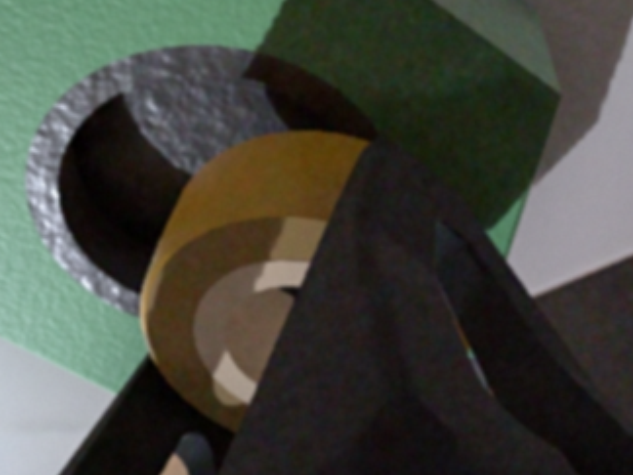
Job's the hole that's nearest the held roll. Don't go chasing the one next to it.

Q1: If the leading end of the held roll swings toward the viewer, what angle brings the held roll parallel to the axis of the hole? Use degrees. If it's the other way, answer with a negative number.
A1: 2
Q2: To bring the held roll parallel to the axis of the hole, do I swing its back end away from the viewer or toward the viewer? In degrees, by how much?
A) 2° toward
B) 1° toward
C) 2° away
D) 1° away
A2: C
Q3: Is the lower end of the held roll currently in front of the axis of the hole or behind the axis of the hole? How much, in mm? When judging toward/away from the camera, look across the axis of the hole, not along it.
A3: Behind, 3 mm
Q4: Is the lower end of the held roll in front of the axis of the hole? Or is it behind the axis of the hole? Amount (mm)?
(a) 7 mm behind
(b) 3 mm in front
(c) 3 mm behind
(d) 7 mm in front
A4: c
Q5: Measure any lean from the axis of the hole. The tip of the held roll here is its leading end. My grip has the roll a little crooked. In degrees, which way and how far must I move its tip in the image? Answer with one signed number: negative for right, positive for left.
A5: 8°
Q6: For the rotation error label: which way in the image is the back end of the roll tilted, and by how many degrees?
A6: Left, 8°
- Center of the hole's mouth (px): x=212, y=203
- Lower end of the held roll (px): x=321, y=252
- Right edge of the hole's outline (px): x=366, y=215
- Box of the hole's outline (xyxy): [57, 73, 367, 313]
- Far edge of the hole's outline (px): x=208, y=313
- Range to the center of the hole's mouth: 16.0 cm
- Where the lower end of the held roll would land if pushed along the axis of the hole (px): x=321, y=225
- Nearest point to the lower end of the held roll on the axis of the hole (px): x=209, y=229
